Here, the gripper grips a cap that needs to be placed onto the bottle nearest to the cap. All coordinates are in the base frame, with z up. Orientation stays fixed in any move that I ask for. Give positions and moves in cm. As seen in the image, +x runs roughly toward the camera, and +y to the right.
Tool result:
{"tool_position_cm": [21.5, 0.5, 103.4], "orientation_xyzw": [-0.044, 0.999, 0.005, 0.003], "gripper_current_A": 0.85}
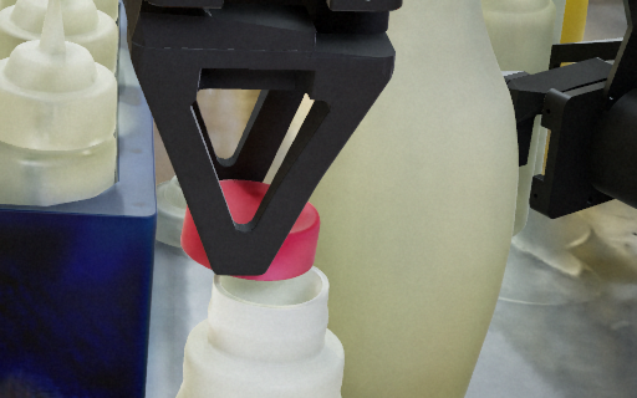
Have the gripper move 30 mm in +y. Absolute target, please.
[21.5, 3.5, 103.4]

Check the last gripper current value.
0.85 A

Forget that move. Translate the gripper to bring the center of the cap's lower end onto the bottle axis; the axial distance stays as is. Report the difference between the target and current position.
[1.1, 0.7, 0.0]
